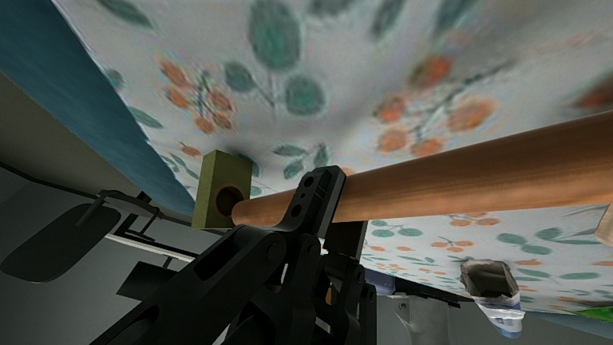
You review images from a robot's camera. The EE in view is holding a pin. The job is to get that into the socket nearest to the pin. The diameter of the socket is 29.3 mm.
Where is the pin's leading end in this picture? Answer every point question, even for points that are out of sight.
(243, 214)
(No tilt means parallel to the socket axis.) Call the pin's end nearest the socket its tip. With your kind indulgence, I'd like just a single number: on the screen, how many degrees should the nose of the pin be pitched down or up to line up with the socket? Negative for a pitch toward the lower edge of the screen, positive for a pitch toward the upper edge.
+2°
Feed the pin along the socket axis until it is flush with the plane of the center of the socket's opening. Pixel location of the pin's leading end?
(237, 215)
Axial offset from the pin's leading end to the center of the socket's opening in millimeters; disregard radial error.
9.4 mm
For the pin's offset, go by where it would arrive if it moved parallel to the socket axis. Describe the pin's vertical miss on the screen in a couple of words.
Too far down
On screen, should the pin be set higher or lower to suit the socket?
higher
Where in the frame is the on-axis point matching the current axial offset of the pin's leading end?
(236, 200)
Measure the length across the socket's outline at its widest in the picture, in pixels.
31 px
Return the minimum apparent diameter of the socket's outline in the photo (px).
28 px
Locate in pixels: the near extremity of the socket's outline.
(215, 202)
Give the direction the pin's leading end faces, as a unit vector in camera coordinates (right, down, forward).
[-0.75, 0.23, 0.62]
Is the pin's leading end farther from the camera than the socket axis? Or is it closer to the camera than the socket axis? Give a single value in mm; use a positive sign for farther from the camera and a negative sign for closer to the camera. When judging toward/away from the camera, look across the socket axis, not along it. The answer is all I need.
6.1
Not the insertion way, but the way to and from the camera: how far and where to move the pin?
6.1 mm closer to the camera
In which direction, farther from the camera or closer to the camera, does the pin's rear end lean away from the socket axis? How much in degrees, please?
Closer, 4 deg
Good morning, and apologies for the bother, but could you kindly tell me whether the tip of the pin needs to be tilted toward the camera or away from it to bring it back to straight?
Toward
